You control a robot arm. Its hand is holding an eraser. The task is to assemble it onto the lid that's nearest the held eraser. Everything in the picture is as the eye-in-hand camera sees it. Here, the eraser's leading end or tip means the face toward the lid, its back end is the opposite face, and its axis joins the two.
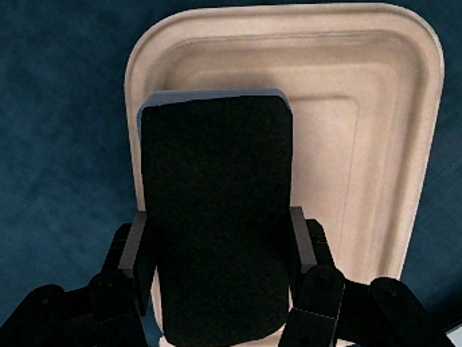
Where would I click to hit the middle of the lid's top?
(281, 222)

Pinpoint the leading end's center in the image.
(220, 208)

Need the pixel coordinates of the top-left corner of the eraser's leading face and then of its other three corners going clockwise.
(143, 90), (286, 86), (279, 298), (169, 300)

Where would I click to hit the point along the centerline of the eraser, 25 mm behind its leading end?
(218, 245)

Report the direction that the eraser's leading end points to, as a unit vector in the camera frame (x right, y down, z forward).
[0.01, -0.48, 0.88]

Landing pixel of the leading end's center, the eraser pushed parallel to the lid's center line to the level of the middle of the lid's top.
(220, 205)

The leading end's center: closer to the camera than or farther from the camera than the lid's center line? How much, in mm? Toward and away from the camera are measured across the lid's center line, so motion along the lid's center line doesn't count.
Closer, 13.9 mm

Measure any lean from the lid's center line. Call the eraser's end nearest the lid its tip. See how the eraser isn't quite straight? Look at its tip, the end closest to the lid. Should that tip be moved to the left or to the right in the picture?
Left

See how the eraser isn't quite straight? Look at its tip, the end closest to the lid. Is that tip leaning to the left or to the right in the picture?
Right

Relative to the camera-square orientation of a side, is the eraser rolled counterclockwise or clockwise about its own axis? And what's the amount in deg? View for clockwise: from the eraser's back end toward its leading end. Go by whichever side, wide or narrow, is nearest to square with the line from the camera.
Counterclockwise, 4°

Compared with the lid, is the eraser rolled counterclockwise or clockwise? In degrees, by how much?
Counterclockwise, 1°

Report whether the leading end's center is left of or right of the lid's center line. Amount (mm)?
Left, 25.7 mm

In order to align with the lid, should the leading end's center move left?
No
